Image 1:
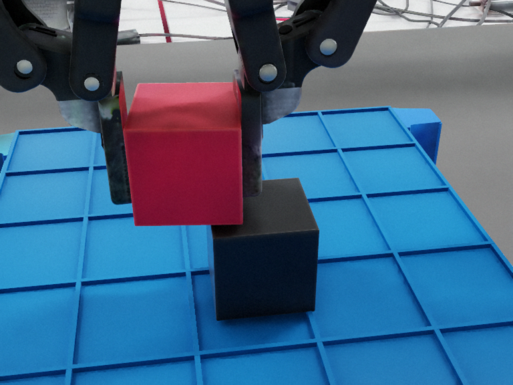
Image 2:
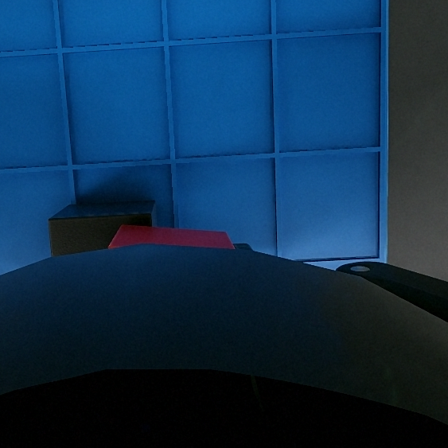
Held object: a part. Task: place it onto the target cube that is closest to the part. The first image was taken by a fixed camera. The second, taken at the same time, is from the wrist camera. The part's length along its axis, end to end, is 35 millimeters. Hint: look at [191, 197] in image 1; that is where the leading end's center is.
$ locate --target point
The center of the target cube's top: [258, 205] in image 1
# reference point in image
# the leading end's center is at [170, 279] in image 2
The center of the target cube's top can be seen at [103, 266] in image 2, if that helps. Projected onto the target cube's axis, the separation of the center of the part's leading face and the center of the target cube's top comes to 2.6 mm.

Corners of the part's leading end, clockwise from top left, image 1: [146, 172], [242, 170], [242, 225], [134, 227]
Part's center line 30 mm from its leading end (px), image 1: [186, 118]
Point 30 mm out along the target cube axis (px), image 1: [258, 126]
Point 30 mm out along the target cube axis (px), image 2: [88, 294]
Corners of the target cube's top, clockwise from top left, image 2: [46, 218], [151, 212], [158, 314], [56, 318]
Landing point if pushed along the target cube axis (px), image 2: [170, 276]
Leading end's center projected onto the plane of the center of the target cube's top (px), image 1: [192, 203]

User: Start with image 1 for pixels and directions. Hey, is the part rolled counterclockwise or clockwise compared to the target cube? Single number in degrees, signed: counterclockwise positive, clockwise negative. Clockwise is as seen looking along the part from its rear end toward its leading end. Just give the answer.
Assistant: -7

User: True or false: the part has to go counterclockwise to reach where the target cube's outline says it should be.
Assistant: True.

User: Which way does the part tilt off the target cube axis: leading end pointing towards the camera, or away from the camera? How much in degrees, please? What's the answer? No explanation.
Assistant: Away, 1 deg

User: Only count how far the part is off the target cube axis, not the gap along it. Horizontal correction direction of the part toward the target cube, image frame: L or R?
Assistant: R

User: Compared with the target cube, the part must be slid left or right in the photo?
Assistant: Right

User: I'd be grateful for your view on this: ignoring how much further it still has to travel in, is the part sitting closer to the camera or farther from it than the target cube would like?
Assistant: farther

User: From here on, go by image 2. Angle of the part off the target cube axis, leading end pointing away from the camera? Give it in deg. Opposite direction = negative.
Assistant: 1
